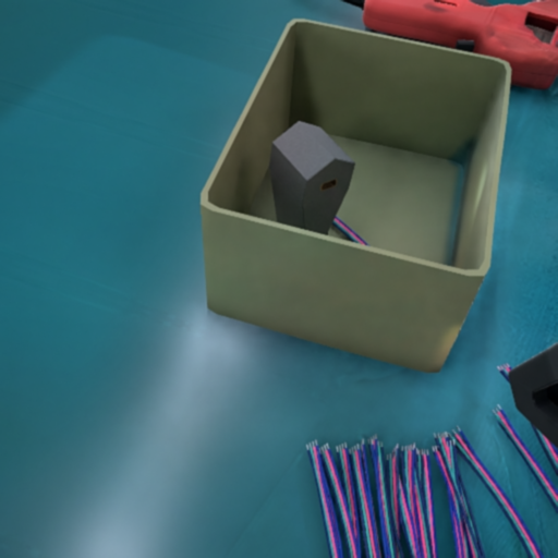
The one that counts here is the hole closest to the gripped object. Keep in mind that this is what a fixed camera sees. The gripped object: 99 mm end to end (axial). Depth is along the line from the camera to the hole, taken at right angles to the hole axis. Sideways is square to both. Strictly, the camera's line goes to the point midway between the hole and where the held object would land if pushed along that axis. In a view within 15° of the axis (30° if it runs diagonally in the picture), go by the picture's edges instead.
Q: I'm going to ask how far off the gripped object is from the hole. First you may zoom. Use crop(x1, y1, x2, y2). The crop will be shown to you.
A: crop(260, 130, 550, 420)
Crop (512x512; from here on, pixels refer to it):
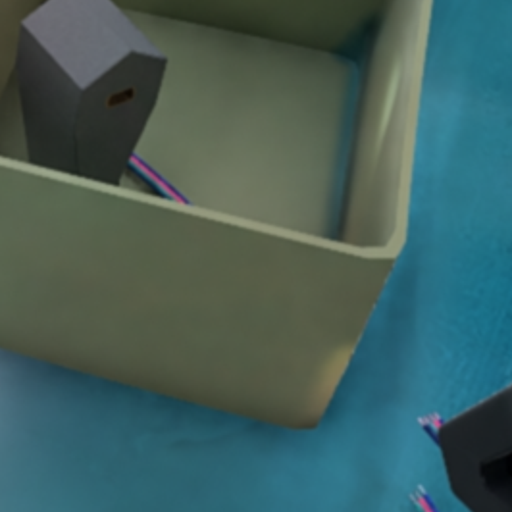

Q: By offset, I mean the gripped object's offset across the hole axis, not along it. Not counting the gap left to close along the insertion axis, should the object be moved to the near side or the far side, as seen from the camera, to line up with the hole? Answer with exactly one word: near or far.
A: far

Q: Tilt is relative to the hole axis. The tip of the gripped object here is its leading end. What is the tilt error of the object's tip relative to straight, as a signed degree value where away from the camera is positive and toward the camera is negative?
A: +16°

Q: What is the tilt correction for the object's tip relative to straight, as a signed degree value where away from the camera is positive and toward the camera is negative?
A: -16°

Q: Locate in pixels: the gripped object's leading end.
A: [426, 416]

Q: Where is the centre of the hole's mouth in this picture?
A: [120, 97]

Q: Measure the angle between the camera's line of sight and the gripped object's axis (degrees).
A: 63 degrees

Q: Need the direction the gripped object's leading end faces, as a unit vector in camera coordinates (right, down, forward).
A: [-0.37, -0.62, 0.70]

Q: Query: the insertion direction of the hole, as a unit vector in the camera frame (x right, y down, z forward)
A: [-0.53, -0.69, 0.49]

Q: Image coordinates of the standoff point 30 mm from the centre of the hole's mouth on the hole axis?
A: [191, 174]

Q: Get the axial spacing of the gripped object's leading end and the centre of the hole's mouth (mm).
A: 109.4 mm

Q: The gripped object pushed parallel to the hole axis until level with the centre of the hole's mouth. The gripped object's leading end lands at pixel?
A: [122, 89]
